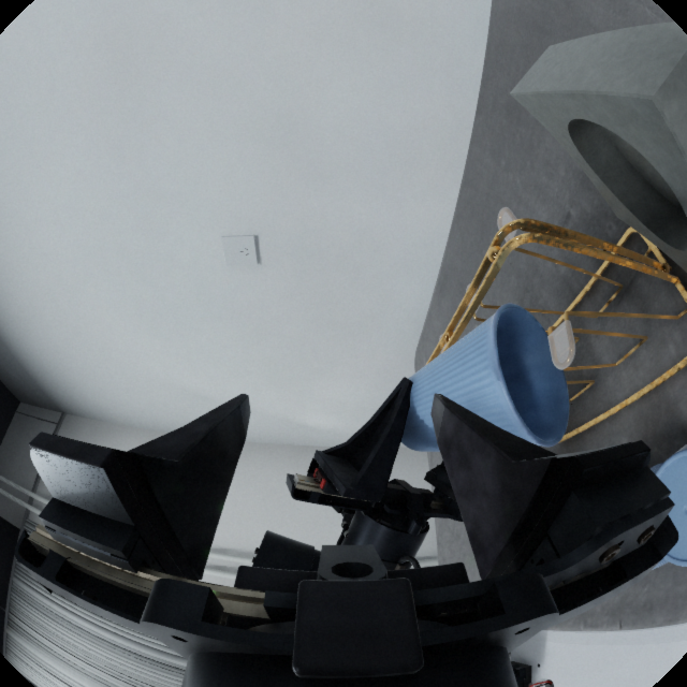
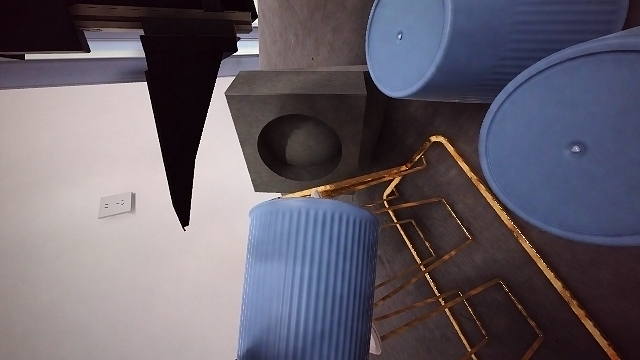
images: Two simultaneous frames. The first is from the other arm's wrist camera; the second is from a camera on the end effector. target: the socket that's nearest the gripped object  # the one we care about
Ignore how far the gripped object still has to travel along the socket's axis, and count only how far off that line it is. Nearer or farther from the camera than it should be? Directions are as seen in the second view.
nearer

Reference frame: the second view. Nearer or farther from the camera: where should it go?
farther

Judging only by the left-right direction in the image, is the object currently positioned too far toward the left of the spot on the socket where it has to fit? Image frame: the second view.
No

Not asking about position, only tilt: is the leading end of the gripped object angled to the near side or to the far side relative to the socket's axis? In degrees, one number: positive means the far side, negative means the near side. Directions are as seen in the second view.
-16

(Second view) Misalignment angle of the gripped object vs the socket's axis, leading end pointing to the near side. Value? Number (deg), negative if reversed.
16
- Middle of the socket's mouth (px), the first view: (630, 184)
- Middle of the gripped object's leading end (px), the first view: (538, 371)
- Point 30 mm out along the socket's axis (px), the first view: (597, 221)
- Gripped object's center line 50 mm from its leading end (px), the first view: (473, 396)
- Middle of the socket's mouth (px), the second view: (299, 151)
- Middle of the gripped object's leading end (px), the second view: (314, 223)
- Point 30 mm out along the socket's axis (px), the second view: (296, 171)
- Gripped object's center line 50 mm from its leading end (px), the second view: (307, 310)
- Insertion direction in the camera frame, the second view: [0.05, -0.71, 0.70]
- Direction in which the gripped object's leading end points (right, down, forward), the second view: [0.08, -0.88, 0.47]
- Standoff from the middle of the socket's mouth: 109.8 mm
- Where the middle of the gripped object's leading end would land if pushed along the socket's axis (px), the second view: (322, 128)
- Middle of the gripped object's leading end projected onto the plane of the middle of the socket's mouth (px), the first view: (681, 238)

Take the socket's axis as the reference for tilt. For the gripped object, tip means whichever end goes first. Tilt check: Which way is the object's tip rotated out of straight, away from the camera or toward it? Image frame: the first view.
The tip is rotated 11° toward the camera.

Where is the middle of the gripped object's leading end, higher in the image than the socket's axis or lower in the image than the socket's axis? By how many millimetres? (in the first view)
Lower, 37.7 mm

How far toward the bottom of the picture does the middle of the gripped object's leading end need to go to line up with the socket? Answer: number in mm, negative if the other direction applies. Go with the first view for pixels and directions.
-37.7
